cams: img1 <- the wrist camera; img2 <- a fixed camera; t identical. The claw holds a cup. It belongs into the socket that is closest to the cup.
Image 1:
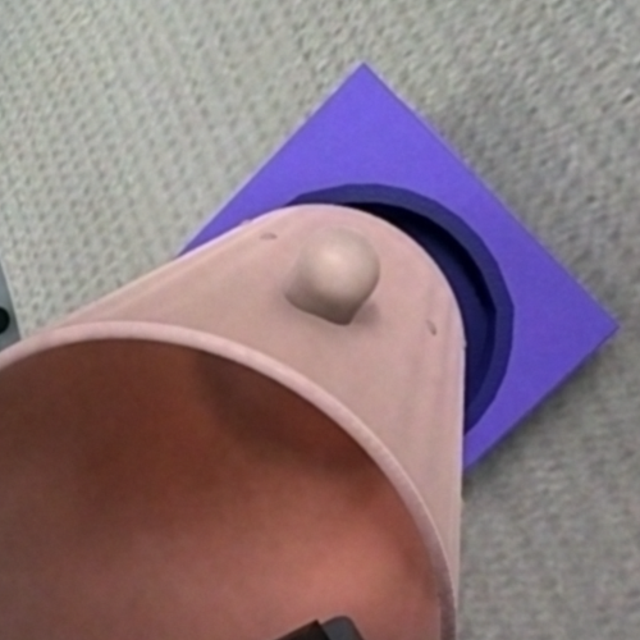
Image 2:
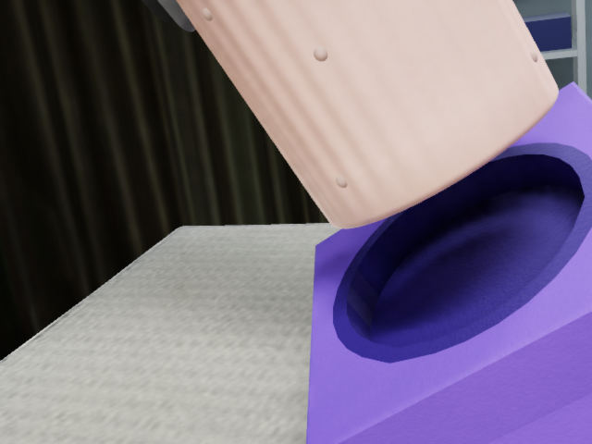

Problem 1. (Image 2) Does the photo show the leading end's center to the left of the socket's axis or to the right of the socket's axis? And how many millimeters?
Right, 11.3 mm
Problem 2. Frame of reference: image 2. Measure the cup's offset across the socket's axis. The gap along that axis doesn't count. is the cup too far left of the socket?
no
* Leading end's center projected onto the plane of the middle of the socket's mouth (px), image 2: (482, 217)
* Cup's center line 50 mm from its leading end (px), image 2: (349, 10)
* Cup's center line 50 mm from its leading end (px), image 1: (268, 430)
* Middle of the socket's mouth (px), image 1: (364, 332)
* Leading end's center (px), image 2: (440, 159)
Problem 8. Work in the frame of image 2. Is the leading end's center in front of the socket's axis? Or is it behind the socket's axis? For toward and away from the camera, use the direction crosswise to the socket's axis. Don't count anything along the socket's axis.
Behind
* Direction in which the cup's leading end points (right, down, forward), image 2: [0.54, 0.82, 0.16]
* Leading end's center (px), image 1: (324, 339)
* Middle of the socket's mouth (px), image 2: (454, 243)
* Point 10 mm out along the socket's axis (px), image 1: (365, 340)
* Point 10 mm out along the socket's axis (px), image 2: (436, 219)
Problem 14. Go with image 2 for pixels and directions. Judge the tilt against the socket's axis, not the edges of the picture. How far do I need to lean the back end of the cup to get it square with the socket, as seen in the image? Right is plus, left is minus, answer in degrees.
-5°
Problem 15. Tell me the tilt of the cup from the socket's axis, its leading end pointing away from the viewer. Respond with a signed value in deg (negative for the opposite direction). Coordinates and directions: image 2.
-12
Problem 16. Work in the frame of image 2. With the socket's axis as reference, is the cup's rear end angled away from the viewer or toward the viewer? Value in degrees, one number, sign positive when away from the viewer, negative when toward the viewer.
+12
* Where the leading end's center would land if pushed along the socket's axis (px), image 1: (328, 320)
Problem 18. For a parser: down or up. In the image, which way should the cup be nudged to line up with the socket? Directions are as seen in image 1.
down
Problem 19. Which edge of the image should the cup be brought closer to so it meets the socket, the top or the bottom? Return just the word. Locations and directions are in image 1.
bottom
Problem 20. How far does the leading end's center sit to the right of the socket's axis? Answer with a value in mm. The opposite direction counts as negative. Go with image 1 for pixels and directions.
-11.2
